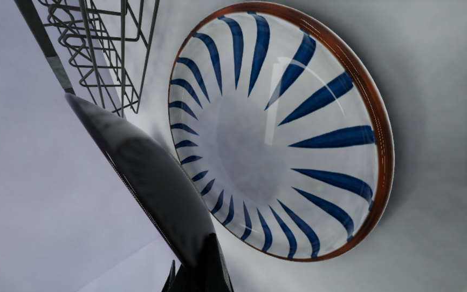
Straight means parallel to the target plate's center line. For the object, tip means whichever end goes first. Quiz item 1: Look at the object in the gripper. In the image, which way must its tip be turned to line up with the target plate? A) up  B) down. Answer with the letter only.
B
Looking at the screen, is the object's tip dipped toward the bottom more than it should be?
No
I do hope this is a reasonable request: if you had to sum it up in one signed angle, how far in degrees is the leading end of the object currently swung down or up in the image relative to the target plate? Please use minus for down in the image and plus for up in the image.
+8°
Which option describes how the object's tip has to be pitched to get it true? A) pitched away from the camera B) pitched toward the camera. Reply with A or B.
A
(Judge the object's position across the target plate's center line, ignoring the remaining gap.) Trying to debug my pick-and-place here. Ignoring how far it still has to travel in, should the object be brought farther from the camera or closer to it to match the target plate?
Closer
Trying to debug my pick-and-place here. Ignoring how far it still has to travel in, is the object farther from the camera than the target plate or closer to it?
Farther
